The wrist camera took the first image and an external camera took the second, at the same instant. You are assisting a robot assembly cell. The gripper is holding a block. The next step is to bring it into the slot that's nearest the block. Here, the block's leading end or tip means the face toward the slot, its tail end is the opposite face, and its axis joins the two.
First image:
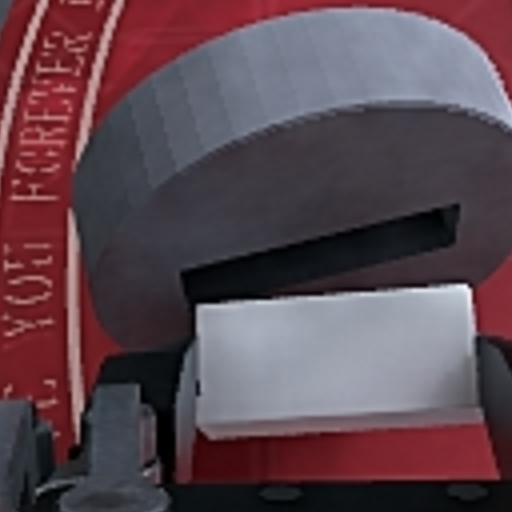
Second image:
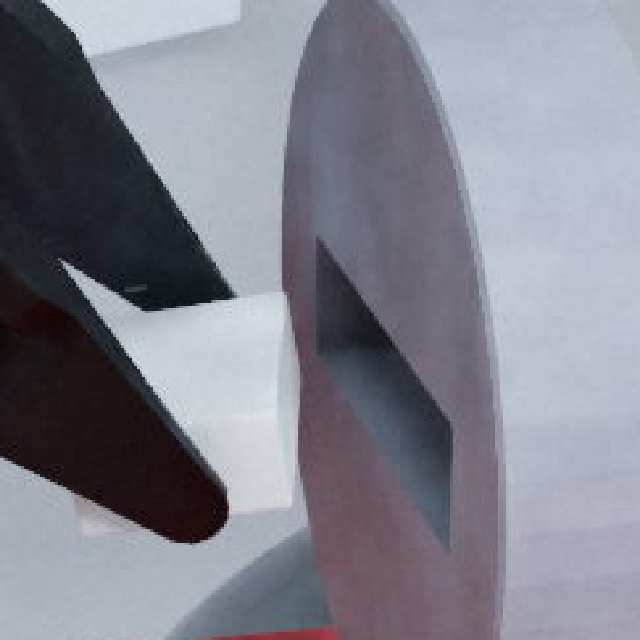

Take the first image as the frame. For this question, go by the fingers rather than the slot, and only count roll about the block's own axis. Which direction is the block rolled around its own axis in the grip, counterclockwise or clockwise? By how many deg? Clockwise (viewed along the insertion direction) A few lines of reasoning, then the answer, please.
Across its leading end, its midline runs from x=202, y=313 to x=471, y=293
Square in the fingers, that would run from x=198, y=305 to x=470, y=301
So it's rolled about 10° counterclockwise
=> counterclockwise, 10 degrees

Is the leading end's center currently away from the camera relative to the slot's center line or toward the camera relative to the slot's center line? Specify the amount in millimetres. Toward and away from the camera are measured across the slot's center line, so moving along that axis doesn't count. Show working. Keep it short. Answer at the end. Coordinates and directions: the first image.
The first image: leading end at x=334, y=303, slot at x=322, y=257
The second image: leading end at x=289, y=393, slot at x=380, y=387
Let g be the gap along the axis, d the offset away from the first image's camera, and s the offset to the right in the first image
s ≈ -0.7 mm
In the first image it looks 8.7 mm out along the axis: 0.86 g + 0.51 d = 8.7
In the second image it looks -0.4 mm across the axis (down is positive): 0.96 d + 0.27 s = -0.4
Solving: g = 10.2 mm, d = -0.2 mm
=> toward, 0.2 mm

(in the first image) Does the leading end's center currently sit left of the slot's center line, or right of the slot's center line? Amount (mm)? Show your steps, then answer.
Leading end at x=334, y=303, slot at x=322, y=257
Gap along the axis ≈ 10.2 mm
Pushed straight in, it lands at x=318, y=258
Its miss has a component of 3.5 px left
Scale that way ≈ 5.31 px/mm
Offset = 3.5 / 5.31 = 0.7 mm
=> left, 0.7 mm

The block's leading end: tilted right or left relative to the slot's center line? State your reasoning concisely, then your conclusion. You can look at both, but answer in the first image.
Leading end at x=334, y=303
20 mm back along its center line: x=338, y=410
If it were straight, that would be at x=366, y=399
The difference has a component of 31.0 px left
At about 5.68 px/mm, that's 31.0 / 5.68 = 5.5 mm
Its tail end leans asin(5.5 / 20) = 16° that way, so its leading end points right
=> right

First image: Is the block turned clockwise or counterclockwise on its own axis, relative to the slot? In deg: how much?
counterclockwise, 10 degrees

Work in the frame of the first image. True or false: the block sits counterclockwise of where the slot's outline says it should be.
True.

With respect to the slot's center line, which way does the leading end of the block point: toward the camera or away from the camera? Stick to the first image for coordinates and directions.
toward

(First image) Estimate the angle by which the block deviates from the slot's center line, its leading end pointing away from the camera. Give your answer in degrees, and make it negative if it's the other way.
-8

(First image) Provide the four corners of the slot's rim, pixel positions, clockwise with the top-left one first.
x=179, y=271, x=461, y=202, x=454, y=245, x=186, y=311

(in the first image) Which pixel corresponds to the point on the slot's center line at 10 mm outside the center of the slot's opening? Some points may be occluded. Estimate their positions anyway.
x=337, y=302

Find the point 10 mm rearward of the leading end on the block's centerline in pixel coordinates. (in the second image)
x=200, y=408

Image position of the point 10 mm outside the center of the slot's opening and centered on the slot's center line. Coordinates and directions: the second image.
x=292, y=397

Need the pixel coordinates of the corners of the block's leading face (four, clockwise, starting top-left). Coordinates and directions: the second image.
x=285, y=289, x=302, y=379, x=293, y=509, x=275, y=409

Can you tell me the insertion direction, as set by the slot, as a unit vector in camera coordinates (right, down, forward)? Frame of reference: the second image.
[0.96, -0.13, 0.24]

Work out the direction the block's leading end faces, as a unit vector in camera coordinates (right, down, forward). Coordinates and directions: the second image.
[0.99, -0.15, -0.07]

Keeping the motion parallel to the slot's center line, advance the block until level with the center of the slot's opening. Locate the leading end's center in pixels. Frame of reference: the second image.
x=378, y=384

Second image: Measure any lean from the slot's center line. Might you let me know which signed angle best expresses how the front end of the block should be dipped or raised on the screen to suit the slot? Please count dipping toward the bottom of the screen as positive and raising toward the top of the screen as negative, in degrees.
+3°

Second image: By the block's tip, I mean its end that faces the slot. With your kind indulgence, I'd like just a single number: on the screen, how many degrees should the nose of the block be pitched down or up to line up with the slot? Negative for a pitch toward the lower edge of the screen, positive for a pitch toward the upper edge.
-3°
